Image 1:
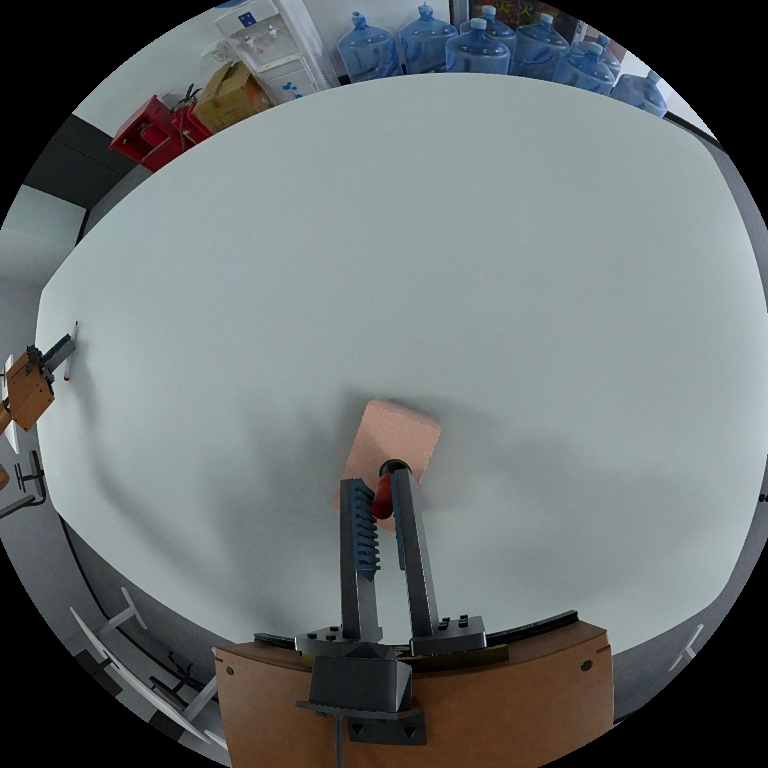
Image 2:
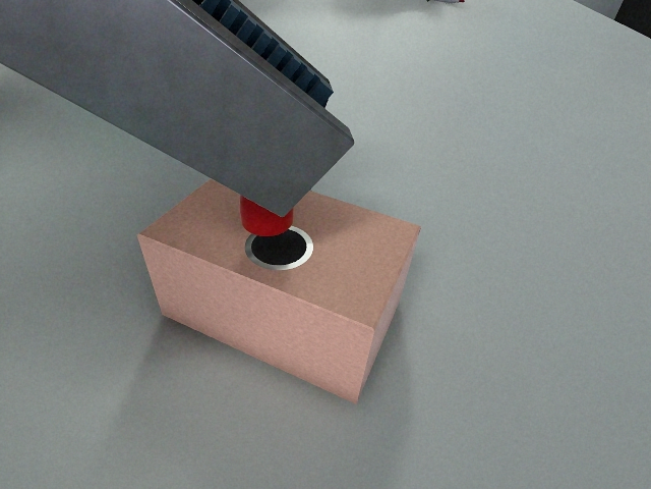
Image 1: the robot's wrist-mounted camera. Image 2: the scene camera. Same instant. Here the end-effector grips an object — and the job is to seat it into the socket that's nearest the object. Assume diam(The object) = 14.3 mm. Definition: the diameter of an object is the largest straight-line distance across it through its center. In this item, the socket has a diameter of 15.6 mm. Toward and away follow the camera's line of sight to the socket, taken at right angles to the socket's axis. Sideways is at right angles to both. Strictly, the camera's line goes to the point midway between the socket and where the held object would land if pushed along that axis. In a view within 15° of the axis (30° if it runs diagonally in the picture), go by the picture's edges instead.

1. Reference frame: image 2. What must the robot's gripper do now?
Shift the object 3.0 mm to the right and 1.9 mm nearer to the camera. Then slide it straight in.
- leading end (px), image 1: x=391, y=484
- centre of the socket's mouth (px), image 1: x=395, y=474
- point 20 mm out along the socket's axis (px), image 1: x=389, y=487
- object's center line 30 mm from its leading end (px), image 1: x=382, y=508
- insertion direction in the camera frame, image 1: [0.18, -0.02, 0.98]
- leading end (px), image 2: x=267, y=219
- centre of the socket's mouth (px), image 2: x=279, y=245
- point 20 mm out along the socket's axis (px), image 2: x=278, y=186
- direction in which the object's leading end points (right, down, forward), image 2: [-0.05, 0.73, 0.68]
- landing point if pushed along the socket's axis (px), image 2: x=268, y=241
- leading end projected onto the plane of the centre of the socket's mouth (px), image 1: x=393, y=479
